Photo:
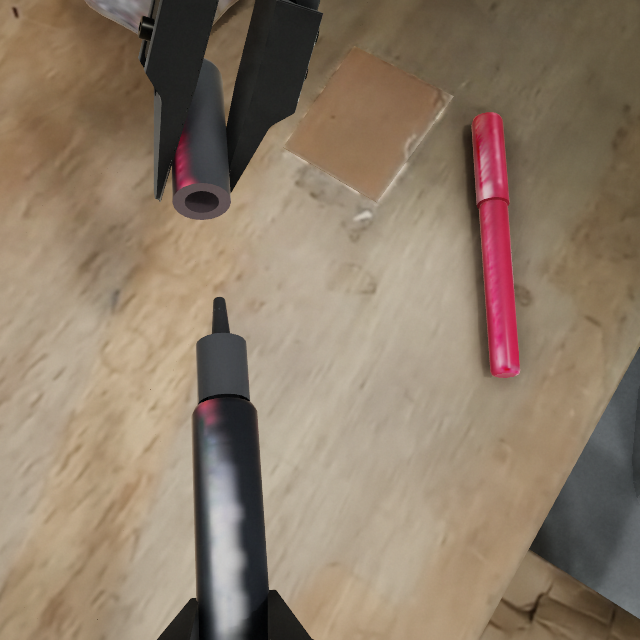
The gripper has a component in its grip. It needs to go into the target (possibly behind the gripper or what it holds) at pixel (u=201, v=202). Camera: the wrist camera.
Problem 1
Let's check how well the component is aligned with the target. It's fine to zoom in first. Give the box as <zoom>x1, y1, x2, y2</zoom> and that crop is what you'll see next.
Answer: <zoom>40, 100, 400, 460</zoom>
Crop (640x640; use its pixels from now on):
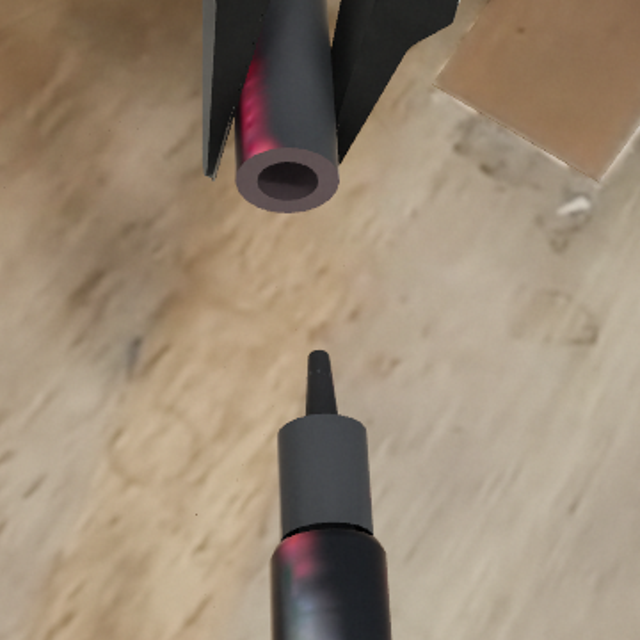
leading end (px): (318, 354)
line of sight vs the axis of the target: 51°
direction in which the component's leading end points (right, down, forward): [-0.11, -0.87, 0.48]
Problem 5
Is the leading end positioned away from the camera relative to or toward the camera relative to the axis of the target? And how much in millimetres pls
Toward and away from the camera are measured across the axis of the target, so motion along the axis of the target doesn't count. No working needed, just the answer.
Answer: 3.4 mm toward
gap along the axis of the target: 32.6 mm
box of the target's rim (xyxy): [257, 161, 318, 200]
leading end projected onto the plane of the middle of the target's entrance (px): (308, 166)
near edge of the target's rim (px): (286, 161)
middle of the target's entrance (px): (287, 181)
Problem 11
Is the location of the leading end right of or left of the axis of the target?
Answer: right
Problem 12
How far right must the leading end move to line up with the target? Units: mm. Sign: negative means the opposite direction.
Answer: -3.1
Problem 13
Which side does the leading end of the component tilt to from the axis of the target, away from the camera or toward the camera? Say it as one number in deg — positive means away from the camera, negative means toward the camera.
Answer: -1
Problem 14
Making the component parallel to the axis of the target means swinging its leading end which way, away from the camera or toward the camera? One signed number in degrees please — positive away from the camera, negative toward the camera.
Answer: 1
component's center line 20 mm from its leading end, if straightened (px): (325, 487)
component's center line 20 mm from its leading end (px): (324, 487)
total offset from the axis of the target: 4.6 mm
